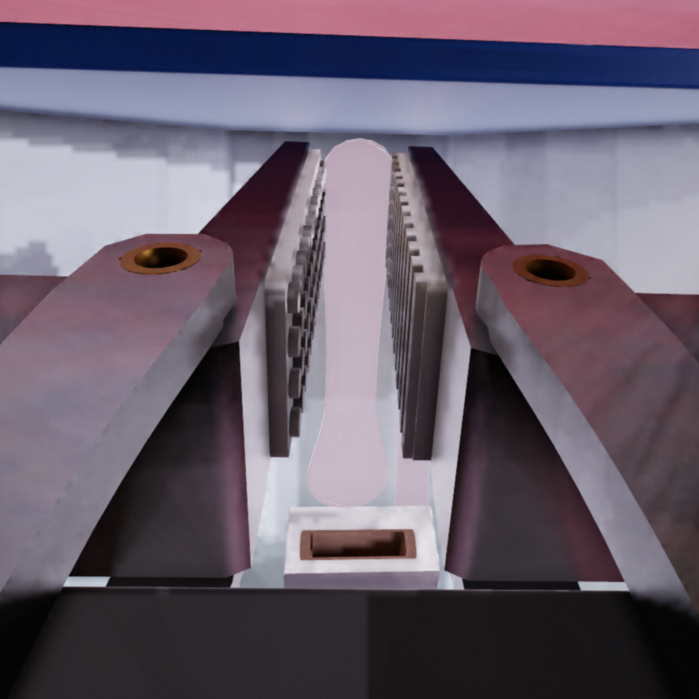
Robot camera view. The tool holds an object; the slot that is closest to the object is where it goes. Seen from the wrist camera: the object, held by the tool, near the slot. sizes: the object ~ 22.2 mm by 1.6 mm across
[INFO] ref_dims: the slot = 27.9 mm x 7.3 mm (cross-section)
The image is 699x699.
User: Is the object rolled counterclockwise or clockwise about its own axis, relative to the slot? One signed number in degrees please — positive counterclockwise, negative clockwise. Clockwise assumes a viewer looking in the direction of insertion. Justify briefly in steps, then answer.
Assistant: Across its leading end, its midline runs from [330, 507] to [363, 505]
Matched to the slot, that would run from [330, 506] to [363, 505]
So it's rolled about 2° counterclockwise
Answer: 2

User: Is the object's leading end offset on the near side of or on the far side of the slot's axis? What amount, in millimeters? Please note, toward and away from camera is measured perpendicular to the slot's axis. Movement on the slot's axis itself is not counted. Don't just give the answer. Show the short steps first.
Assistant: Leading end at [346, 506], slot at [358, 544]
Gap along the axis ≈ 7.1 mm
Pushed straight in, it lands at [345, 520]
Its miss has a component of 22.8 px to the far side
Scale that way ≈ 3.22 px/mm
Offset = 22.8 / 3.22 = 7.1 mm
Answer: 7.1 mm to the far side

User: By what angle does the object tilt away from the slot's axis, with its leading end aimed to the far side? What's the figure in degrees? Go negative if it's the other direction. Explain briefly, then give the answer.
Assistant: If it were straight, the object would be seen about 33° from end-on
It's seen about 28° from end-on
Its rear end leans 33 - 28 = 5° to the near side, so its leading end points to the far side
Answer: 5

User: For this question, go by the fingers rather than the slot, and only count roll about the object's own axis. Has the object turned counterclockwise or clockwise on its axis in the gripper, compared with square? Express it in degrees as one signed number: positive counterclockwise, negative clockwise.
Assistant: 4

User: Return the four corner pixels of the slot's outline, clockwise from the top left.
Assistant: [310, 532], [404, 531], [406, 555], [309, 557]

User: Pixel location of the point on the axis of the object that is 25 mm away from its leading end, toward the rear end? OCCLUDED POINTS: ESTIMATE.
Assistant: [348, 459]

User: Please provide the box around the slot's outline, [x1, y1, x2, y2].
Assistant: [309, 531, 406, 557]

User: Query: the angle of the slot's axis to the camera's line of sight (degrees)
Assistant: 30

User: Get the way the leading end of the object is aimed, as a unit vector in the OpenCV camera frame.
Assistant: [-0.05, 0.79, 0.61]

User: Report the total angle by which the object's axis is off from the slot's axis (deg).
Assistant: 5
